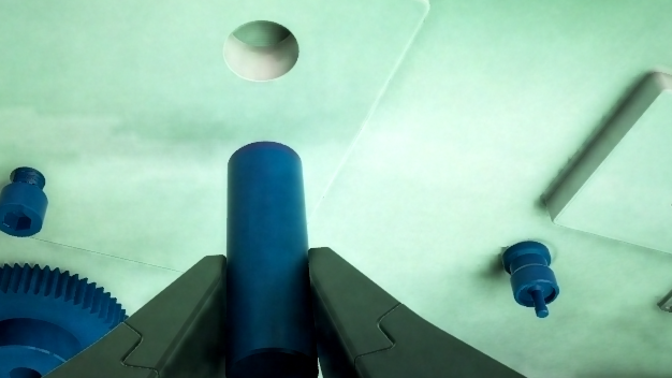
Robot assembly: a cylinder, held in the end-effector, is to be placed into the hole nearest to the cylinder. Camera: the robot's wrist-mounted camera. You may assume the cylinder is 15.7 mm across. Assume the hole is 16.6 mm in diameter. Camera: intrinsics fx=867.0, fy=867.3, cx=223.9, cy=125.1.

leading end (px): [264, 166]
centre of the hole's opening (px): [261, 52]
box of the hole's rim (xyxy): [224, 20, 298, 81]
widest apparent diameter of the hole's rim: 75 px
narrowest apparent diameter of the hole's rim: 60 px
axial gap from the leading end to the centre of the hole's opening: 27.4 mm
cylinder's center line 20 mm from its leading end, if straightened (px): [264, 238]
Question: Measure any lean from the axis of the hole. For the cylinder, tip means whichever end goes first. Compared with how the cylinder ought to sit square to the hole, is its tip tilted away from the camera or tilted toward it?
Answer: Toward it
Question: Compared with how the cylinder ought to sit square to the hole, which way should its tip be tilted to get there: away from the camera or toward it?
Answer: Away from the camera
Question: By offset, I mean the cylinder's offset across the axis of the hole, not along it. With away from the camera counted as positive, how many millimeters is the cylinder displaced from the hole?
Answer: 9.4 mm
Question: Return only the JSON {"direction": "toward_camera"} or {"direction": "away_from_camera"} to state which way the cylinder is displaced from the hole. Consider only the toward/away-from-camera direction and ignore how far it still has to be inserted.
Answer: {"direction": "away_from_camera"}
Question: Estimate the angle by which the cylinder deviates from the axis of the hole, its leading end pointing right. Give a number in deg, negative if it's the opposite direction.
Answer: -1
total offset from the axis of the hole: 9.5 mm
